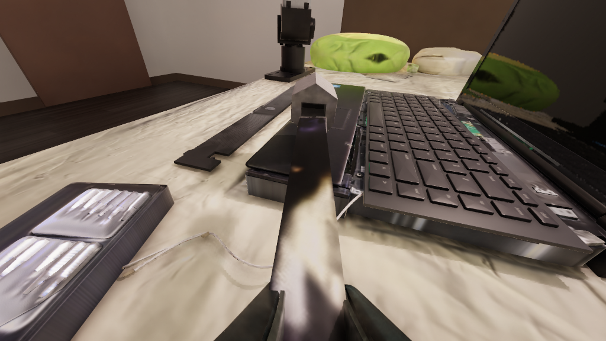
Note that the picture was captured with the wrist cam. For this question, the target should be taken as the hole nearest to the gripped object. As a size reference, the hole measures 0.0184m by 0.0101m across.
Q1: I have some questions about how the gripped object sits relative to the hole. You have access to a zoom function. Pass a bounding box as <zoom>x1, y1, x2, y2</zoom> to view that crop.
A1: <zoom>270, 90, 370, 190</zoom>
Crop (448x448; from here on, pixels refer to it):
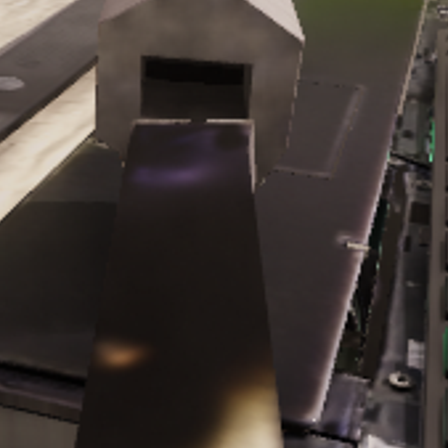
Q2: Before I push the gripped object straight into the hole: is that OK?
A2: Not yet. Turn the gripped object 7° clockwise, as seen from its tail end. Then push it straight in.
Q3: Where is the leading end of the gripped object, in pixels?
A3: (194, 148)
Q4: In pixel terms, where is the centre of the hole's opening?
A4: (195, 90)
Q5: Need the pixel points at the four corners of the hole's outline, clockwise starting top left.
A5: (141, 55), (255, 64), (247, 125), (137, 116)
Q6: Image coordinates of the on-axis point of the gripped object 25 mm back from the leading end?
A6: (191, 231)
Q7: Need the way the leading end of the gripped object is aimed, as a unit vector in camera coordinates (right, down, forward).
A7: [0.05, -0.57, 0.82]
